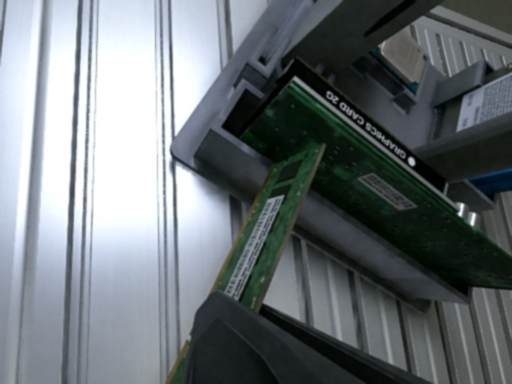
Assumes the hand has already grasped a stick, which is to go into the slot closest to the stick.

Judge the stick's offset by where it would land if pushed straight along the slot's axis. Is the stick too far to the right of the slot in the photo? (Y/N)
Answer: N

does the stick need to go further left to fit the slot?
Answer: no

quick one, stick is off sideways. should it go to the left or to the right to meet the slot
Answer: to the right

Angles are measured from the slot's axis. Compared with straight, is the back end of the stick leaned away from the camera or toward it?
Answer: Toward the camera

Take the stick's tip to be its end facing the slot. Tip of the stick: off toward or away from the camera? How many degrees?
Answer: Away, 2°

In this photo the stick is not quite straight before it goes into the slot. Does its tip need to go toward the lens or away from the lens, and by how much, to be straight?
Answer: Toward the lens, 2°

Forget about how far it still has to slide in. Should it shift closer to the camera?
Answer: Yes
